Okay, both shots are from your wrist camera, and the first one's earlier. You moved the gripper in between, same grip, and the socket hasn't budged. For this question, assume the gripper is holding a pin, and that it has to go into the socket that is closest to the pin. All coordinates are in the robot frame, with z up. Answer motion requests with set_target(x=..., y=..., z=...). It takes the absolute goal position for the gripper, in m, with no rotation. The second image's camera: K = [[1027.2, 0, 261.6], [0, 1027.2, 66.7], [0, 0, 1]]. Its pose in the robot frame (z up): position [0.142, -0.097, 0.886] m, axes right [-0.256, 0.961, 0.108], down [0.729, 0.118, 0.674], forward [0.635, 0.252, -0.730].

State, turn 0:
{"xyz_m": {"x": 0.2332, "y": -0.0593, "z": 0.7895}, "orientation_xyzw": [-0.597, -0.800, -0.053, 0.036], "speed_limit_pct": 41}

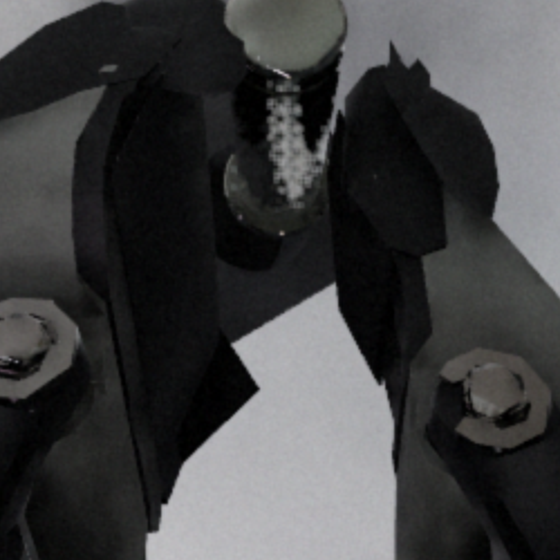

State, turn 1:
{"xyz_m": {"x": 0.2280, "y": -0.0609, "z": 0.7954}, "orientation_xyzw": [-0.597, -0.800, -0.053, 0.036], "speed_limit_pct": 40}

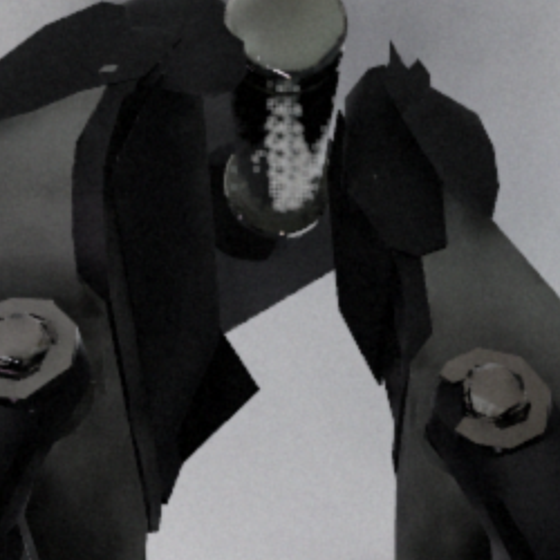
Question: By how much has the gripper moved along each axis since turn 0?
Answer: {"x": -0.0052, "y": -0.0016, "z": 0.0059}
